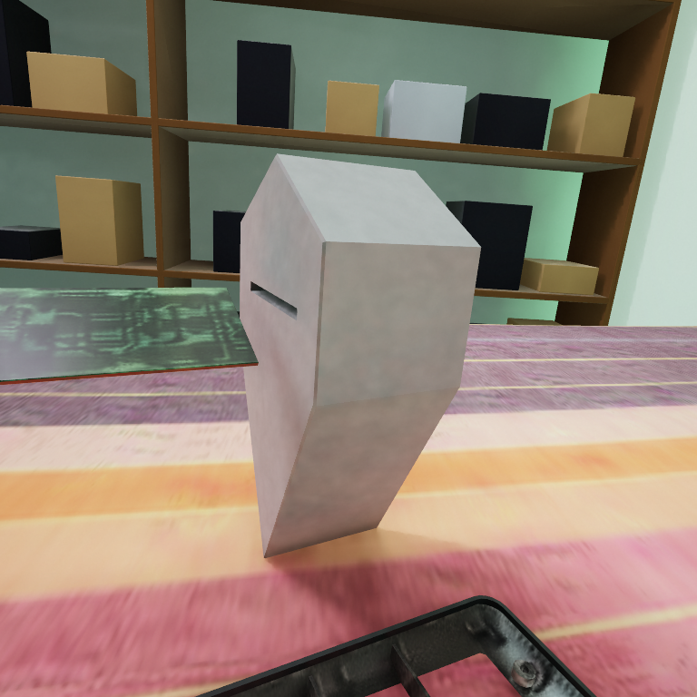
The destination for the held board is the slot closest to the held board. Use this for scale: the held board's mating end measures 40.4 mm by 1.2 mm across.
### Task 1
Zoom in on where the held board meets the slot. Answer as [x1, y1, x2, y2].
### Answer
[0, 140, 370, 510]
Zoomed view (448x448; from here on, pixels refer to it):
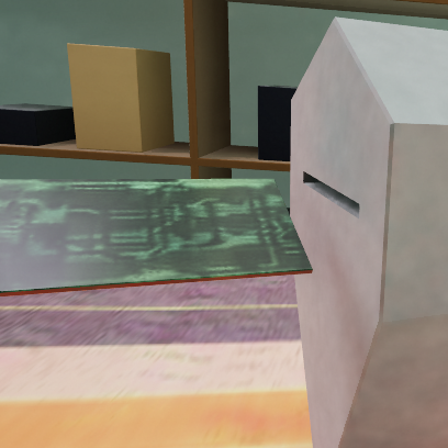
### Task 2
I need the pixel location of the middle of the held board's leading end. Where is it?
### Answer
(291, 221)
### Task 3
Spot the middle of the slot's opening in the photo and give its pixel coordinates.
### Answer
(327, 192)
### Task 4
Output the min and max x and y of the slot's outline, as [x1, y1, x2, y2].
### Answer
[303, 170, 359, 219]
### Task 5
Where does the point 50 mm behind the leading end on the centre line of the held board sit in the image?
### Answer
(43, 230)
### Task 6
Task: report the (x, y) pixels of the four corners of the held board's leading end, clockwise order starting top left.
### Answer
(274, 178), (313, 269), (312, 273), (273, 182)
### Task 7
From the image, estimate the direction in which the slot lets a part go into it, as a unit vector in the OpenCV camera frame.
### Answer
[0.89, -0.07, 0.46]
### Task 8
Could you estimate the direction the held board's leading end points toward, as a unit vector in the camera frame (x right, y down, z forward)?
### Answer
[0.90, -0.06, 0.44]
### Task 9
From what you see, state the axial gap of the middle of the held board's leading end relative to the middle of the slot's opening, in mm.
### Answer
10.0 mm
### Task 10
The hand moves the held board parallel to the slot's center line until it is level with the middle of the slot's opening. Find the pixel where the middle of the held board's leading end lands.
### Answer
(331, 219)
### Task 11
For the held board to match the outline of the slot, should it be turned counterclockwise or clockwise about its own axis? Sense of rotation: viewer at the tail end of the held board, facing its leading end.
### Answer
Counterclockwise
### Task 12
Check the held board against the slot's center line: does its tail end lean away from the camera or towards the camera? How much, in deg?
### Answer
Away, 2°
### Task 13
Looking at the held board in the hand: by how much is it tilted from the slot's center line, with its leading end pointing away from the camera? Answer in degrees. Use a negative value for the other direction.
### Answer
-2
